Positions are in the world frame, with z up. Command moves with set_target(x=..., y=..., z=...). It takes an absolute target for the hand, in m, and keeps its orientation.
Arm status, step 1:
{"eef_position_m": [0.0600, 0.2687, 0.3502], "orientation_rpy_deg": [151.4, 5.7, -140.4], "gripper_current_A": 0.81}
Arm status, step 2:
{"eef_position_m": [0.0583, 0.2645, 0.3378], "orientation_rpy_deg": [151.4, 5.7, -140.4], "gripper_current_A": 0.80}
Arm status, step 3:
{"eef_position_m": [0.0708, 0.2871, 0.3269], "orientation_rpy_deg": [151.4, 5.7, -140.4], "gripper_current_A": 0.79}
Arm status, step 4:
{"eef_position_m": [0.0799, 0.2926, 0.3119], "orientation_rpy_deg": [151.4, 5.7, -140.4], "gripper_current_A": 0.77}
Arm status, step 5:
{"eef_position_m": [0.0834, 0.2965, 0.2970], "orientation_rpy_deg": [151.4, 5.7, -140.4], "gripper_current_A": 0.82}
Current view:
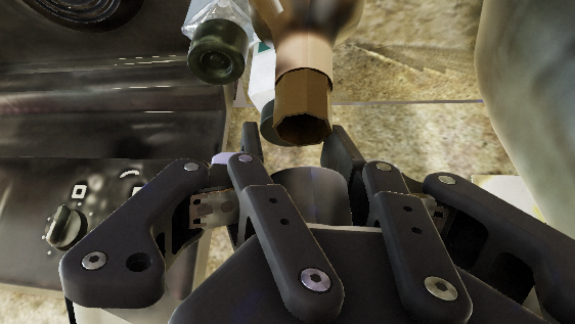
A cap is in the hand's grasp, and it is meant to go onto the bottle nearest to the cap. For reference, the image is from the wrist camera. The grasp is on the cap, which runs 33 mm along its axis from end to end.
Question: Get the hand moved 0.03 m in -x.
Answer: set_target(x=0.0534, y=0.2965, z=0.2970)

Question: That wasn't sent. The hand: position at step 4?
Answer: [0.0799, 0.2926, 0.3119]

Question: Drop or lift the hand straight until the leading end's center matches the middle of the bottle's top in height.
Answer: set_target(x=0.0834, y=0.2965, z=0.2682)
